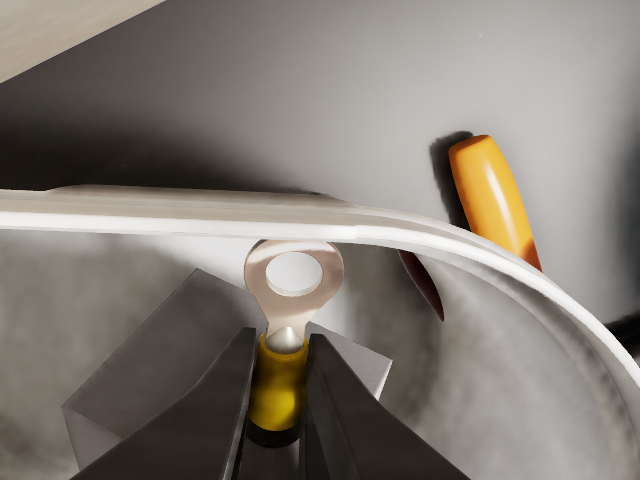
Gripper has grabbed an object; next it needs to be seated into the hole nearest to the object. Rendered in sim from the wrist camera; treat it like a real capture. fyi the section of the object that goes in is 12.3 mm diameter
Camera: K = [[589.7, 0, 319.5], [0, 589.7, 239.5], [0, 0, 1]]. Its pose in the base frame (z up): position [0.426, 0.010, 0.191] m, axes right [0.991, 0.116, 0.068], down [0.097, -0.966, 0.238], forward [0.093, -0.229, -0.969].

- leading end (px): (274, 406)
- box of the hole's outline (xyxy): [238, 386, 307, 448]
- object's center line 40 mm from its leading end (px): (296, 254)
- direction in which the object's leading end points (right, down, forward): [-0.14, 0.80, 0.58]
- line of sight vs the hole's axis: 31 degrees
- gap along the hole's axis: 8 mm
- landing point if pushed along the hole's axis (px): (271, 426)
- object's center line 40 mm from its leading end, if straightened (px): (295, 272)

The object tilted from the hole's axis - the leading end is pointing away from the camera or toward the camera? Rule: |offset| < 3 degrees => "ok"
toward

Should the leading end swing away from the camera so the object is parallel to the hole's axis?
yes

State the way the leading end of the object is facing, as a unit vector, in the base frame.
[0.00, -0.92, -0.38]

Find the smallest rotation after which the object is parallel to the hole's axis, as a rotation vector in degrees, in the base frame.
[6, 0, 0]

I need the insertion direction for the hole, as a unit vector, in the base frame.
[0.00, -0.88, -0.48]

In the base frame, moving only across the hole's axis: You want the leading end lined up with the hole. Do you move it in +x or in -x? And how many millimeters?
0 mm

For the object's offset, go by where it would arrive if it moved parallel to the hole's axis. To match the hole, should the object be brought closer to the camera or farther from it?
Farther

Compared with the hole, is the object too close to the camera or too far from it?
Too close
